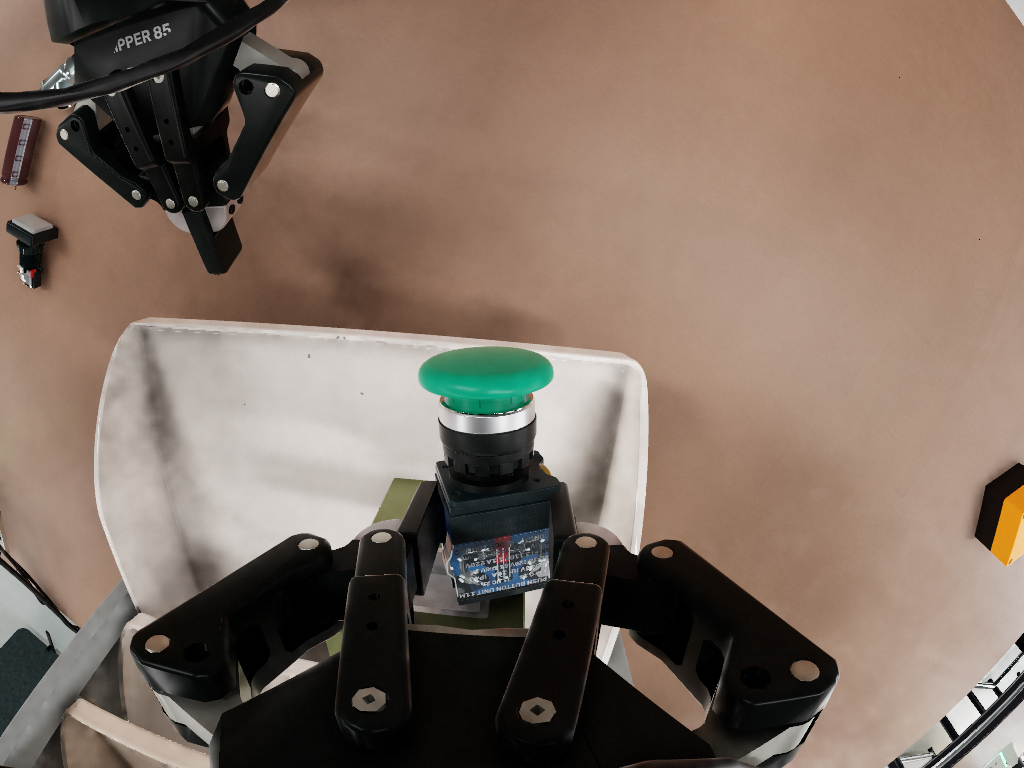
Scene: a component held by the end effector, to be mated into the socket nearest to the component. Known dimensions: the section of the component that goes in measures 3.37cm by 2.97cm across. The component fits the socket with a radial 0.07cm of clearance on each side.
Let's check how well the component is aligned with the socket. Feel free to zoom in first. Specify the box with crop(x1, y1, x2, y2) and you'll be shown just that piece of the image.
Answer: crop(310, 280, 710, 680)
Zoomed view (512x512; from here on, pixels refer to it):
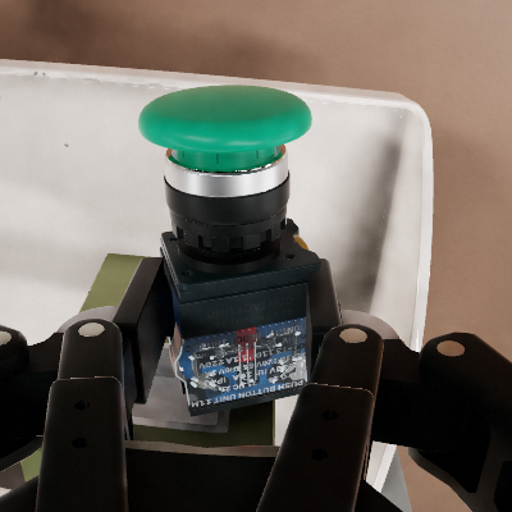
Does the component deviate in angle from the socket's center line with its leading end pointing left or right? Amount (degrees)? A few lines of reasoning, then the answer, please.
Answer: Leading end at (235, 372)
50 mm back along its center line: (228, 213)
If it were straight, that would be at (246, 215)
The difference has a component of 18.1 px left
At about 4.13 px/mm, that's 18.1 / 4.13 = 4.4 mm
Its tail end leans asin(4.4 / 50) = 5° that way, so its leading end points right
Answer: Right, 5 degrees
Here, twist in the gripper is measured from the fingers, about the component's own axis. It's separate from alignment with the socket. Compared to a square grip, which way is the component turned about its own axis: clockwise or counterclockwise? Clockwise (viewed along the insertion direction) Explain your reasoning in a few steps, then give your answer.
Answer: Across its leading end, its midline runs from (179, 383) to (289, 361)
Square in the fingers, that would run from (179, 371) to (292, 373)
So it's rolled about 19° counterclockwise
Answer: Counterclockwise
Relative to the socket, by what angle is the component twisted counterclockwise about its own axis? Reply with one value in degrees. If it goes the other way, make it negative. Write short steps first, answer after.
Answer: Across its leading end, its midline runs from (179, 383) to (289, 361)
Matched to the socket, that would run from (179, 371) to (292, 373)
So it's rolled about 19° counterclockwise
Answer: +19
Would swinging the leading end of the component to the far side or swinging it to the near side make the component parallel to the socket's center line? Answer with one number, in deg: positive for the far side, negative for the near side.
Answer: +1
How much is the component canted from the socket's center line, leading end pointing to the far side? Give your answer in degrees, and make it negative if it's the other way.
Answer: -1
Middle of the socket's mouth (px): (159, 381)
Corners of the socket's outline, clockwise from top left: (111, 342), (224, 353), (216, 425), (86, 410)
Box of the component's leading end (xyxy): [170, 334, 307, 417]
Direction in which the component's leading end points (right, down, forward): [0.02, 0.95, 0.30]
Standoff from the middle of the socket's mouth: 5.4 mm
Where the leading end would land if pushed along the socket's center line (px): (234, 386)
